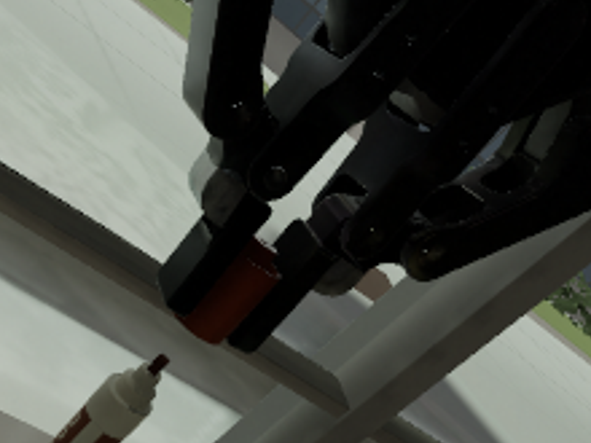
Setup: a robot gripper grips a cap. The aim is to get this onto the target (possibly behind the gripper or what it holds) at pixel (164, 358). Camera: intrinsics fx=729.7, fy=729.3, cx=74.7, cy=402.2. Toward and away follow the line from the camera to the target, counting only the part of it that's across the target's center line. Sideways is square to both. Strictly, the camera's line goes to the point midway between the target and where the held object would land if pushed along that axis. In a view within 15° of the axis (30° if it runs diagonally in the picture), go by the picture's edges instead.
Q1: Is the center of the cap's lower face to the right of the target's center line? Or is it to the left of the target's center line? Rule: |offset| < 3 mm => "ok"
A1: ok
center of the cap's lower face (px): [195, 324]
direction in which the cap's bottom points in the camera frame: [-0.56, 0.69, 0.46]
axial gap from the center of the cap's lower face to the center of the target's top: 15 mm
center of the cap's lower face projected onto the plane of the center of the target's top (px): [164, 357]
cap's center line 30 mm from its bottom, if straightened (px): [267, 248]
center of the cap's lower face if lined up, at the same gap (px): [196, 325]
